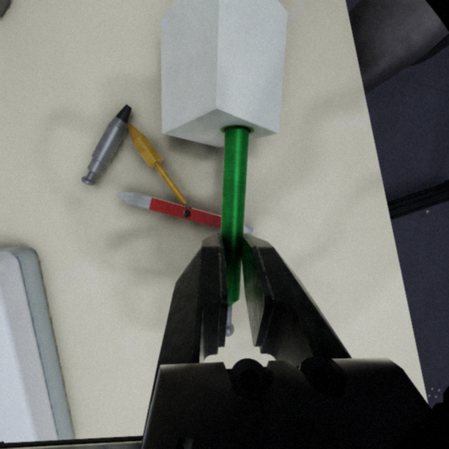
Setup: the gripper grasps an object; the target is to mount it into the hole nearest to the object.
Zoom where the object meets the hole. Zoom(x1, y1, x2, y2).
zoom(170, 70, 300, 200)
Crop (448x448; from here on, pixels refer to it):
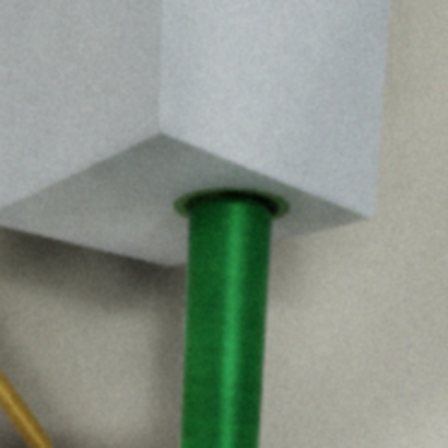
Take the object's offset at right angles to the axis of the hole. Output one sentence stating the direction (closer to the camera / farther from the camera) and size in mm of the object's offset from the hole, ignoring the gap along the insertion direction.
The object is 2.6 mm closer to the camera.
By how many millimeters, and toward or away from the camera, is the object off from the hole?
2.6 mm toward the camera.
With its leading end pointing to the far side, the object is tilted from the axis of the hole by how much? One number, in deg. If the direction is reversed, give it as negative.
+1
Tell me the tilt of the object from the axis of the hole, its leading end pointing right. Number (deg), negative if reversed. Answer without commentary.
0
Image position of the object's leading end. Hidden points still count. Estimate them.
(230,209)
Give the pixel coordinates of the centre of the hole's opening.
(231,208)
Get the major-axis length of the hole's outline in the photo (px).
96 px
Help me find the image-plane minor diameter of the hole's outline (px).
31 px
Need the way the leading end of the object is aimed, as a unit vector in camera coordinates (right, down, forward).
[0.04, -0.99, -0.14]
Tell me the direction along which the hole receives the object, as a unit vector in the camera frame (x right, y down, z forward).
[0.04, -0.99, -0.15]
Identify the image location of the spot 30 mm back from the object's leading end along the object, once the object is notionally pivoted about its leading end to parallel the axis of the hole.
(221,423)
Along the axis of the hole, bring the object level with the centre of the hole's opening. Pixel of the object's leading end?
(230,202)
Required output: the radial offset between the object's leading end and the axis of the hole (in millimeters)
2.6 mm
